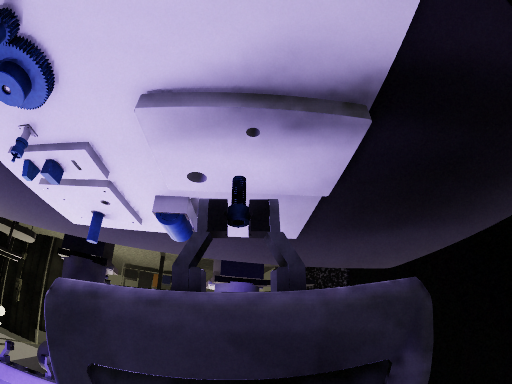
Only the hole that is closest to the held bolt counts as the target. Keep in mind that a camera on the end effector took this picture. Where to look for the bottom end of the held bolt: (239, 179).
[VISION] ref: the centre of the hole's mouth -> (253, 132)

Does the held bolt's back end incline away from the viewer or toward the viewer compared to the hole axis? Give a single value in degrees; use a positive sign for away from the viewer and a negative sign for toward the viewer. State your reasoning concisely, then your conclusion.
If it were straight, the held bolt would be seen about 59° from end-on
It's seen about 54° from end-on
Its back end leans 59 - 54 = 5° toward the viewer, so its leading end points away from the viewer
Final answer: -5
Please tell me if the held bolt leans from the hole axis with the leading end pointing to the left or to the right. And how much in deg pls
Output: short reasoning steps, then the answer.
Leading end at (239, 179)
20 mm back along its center line: (238, 209)
If it were straight, that would be at (237, 210)
The difference has a component of 1.0 px to the right
At about 1.86 px/mm, that's 1.0 / 1.86 = 0.5 mm
Its back end leans asin(0.5 / 20) = 1° that way, so its leading end points to the left
Final answer: left, 1°
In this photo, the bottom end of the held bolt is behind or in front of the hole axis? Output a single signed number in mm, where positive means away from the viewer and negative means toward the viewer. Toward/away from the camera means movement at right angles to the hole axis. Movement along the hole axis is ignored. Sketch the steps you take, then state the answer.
Leading end at (239, 179), hole at (253, 132)
Gap along the axis ≈ 34.1 mm
Pushed straight in, it lands at (242, 134)
Its miss has a component of 2.2 px away from the viewer
Scale that way ≈ 1.01 px/mm
Offset = 2.2 / 1.01 = 2.2 mm
Final answer: 2.2
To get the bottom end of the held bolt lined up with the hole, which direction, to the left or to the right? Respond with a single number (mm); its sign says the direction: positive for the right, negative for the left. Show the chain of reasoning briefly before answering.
Leading end at (239, 179), hole at (253, 132)
Gap along the axis ≈ 34.1 mm
Pushed straight in, it lands at (242, 134)
Its miss has a component of 10.9 px to the left
Scale that way ≈ 1.55 px/mm
Offset = 10.9 / 1.55 = 7.0 mm
Final answer: 7.0
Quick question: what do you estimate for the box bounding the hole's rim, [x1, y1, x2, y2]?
[246, 127, 260, 137]
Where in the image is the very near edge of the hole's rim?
(253, 127)
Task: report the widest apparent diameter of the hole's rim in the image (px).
14 px
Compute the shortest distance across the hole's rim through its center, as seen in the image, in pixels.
9 px
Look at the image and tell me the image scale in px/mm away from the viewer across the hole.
1.0
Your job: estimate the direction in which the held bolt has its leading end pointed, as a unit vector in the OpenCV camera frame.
[-0.01, -0.83, 0.55]
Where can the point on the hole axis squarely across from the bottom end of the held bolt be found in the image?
(251, 177)
